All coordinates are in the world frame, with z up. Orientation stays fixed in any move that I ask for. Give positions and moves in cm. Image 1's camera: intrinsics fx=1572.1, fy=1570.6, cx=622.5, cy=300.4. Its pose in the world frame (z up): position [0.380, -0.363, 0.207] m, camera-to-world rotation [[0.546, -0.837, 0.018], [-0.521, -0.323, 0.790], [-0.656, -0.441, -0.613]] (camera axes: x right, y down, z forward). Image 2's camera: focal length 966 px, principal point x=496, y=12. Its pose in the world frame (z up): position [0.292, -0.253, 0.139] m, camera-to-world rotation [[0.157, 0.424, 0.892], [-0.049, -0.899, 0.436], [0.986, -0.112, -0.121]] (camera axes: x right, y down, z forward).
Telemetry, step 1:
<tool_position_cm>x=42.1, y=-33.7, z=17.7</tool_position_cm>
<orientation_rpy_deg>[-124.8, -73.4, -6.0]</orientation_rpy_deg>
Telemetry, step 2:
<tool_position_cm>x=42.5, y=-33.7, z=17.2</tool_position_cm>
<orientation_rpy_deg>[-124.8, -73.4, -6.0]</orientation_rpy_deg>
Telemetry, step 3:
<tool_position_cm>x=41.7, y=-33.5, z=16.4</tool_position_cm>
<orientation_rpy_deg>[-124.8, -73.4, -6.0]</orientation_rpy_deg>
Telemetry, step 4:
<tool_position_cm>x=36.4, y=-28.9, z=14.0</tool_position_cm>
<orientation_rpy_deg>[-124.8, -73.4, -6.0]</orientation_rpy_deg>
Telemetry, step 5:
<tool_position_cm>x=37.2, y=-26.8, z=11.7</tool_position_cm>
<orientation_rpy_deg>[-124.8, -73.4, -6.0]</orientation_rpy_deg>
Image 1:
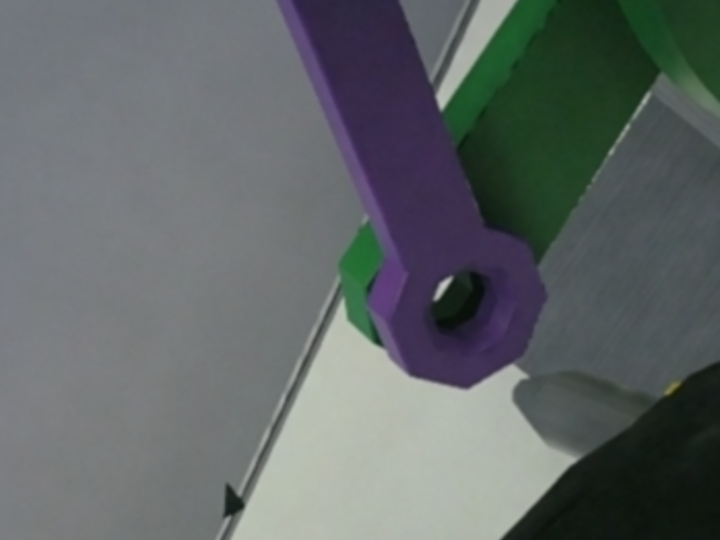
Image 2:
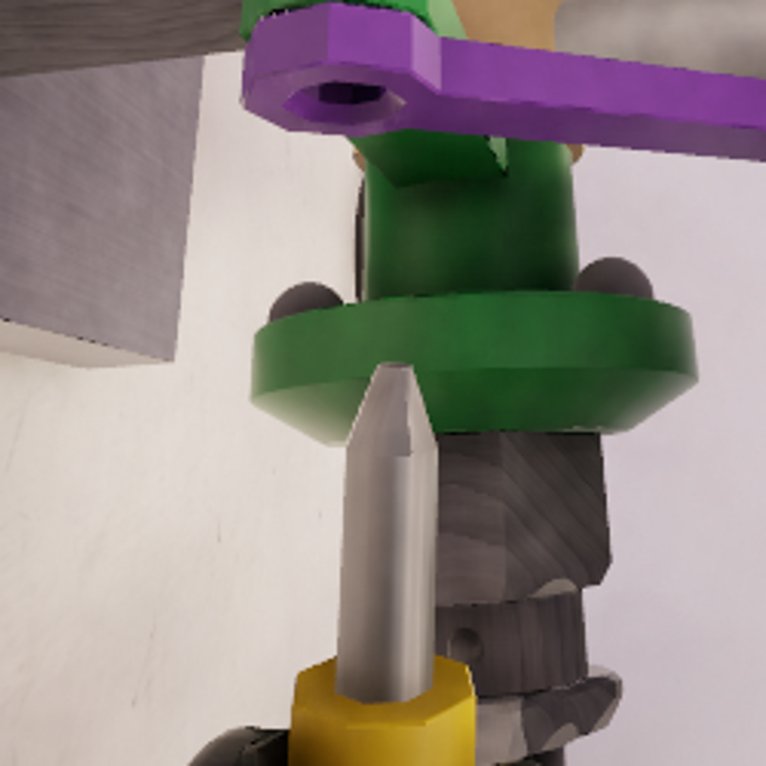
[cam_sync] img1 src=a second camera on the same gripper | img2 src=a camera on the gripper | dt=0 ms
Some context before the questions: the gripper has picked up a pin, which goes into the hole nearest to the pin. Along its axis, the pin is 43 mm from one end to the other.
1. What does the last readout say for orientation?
[-124.8, -73.4, -6.0]

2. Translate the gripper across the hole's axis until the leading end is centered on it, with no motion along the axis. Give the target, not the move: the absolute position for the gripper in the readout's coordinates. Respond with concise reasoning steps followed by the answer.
Now at x=37.2, y=-26.8, z=11.7
Move by x=0.3, y=0.0, z=-0.6
x: 37.2 + 0.3 = 37.5
y: -26.8 + 0.0 = -26.8
z: 11.7 - 0.6 = 11.1
Final answer: x=37.5, y=-26.8, z=11.1
